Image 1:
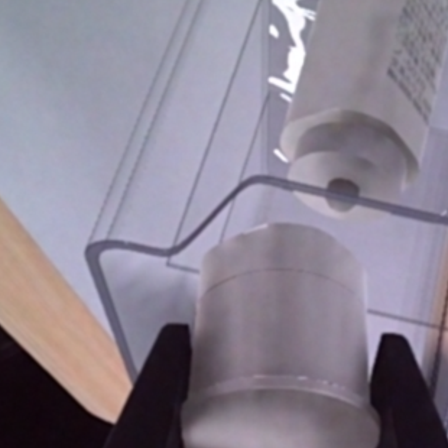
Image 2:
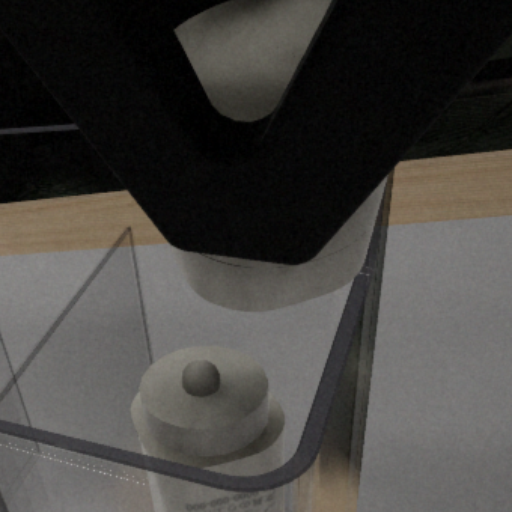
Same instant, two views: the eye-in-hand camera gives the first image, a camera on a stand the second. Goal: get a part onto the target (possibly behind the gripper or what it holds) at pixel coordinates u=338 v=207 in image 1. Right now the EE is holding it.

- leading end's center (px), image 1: (283, 276)
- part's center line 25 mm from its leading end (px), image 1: (278, 429)
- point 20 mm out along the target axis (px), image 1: (311, 313)
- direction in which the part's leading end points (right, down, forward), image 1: [0.00, -0.84, 0.54]
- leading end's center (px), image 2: (262, 242)
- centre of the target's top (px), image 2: (199, 365)
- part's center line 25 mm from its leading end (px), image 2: (280, 64)
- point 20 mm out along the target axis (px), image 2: (187, 253)
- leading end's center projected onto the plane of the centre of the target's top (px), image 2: (265, 353)
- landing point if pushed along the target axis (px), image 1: (312, 171)
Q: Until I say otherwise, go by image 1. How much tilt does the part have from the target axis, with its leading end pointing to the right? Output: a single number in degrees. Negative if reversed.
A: -11
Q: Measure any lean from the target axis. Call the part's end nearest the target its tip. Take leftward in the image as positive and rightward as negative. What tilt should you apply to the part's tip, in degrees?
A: -11°
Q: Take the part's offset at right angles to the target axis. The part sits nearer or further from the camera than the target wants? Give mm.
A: Nearer, 8 mm.
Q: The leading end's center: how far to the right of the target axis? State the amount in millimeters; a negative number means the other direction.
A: -5
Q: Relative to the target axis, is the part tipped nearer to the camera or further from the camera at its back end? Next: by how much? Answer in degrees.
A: nearer, 9 deg
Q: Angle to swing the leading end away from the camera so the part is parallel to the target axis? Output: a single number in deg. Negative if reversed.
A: -9
